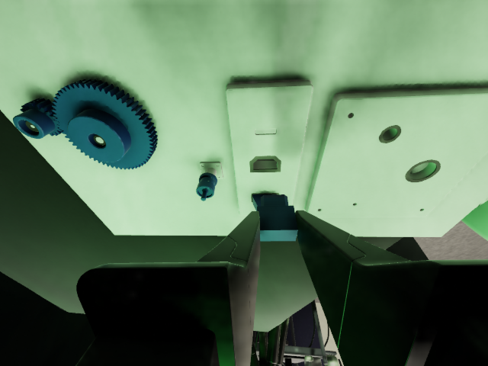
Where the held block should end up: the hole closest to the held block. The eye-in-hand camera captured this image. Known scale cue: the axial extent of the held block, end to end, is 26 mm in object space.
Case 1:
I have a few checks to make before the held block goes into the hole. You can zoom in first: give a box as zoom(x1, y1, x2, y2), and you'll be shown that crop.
zoom(220, 130, 330, 240)
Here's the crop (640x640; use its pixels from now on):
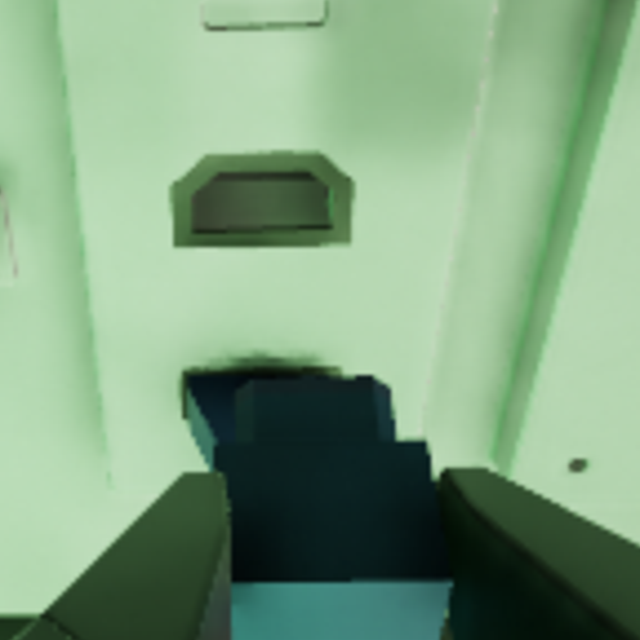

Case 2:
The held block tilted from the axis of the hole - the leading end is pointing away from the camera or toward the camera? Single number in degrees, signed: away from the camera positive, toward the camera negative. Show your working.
Leading end at (311, 399)
20 mm back along its center line: (326, 558)
If it were straight, that would be at (327, 551)
The difference has a component of 6.6 px away from the camera
At about 6.02 px/mm, that's 6.6 / 6.02 = 1.1 mm
Its back end leans asin(1.1 / 20) = 3° that way, so its leading end points toward the camera
So: -3

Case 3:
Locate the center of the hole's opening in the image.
(262, 202)

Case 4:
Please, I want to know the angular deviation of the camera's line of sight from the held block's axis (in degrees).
51°

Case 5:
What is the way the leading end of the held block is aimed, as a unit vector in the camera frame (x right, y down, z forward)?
[0.04, -0.72, 0.70]

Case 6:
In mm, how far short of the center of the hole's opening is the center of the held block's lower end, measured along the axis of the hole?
33.2 mm

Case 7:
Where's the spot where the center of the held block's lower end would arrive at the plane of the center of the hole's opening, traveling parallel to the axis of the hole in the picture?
(293, 214)

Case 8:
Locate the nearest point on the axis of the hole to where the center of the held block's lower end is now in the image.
(275, 386)

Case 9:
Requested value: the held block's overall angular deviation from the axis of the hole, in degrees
3°
